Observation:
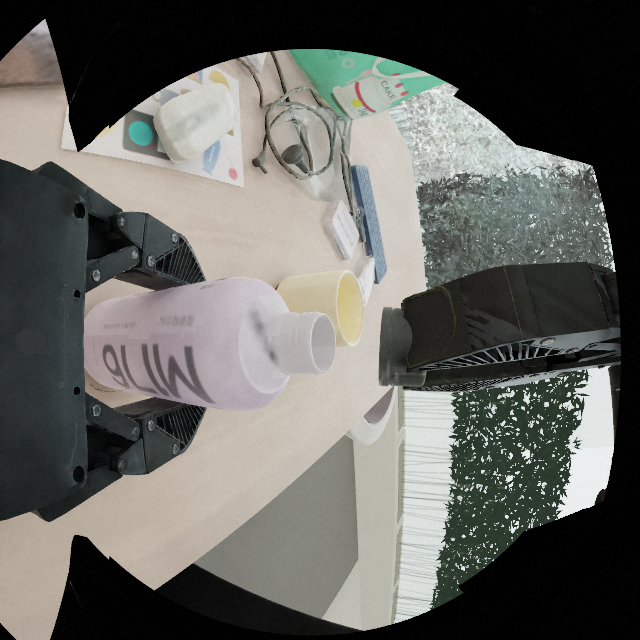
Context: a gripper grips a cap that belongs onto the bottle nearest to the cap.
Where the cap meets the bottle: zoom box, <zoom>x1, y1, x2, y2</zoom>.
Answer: <zoom>290, 280, 470, 460</zoom>
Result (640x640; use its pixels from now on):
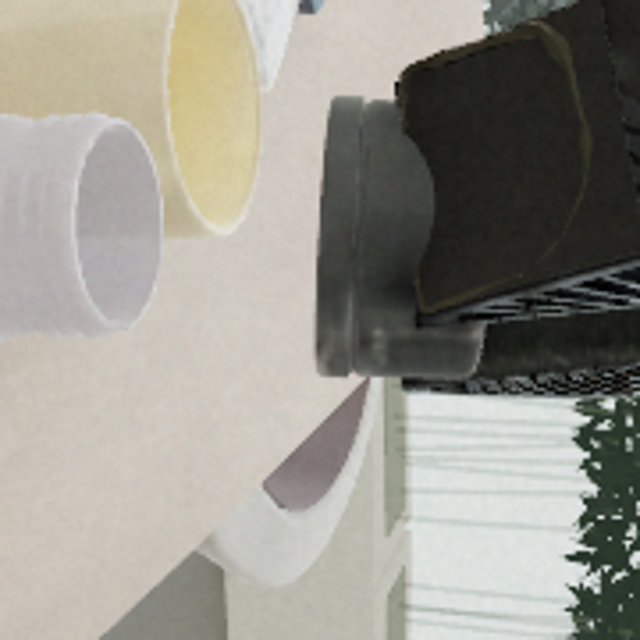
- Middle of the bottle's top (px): [121, 225]
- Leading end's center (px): [325, 235]
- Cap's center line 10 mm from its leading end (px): [416, 240]
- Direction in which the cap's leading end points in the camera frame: [-0.97, -0.04, 0.24]
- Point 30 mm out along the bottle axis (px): [384, 221]
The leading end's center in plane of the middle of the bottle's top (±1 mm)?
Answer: No
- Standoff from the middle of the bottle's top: 22.1 mm
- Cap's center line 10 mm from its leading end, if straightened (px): [415, 234]
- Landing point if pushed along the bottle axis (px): [142, 237]
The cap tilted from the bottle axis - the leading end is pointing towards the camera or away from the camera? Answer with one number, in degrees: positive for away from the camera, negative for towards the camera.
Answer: -13
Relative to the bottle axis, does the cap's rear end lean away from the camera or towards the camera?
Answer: Away
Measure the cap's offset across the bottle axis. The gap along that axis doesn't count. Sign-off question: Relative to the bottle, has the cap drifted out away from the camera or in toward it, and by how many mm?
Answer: Out away from the camera, 5.6 mm
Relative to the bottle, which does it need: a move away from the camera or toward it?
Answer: toward
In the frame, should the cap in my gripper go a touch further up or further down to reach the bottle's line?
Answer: up
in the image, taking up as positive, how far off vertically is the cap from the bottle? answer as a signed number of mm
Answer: -1.4 mm
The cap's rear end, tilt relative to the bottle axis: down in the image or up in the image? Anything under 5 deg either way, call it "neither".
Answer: neither
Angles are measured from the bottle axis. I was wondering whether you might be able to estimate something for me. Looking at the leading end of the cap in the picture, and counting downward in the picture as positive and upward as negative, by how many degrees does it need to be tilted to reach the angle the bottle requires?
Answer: +4°
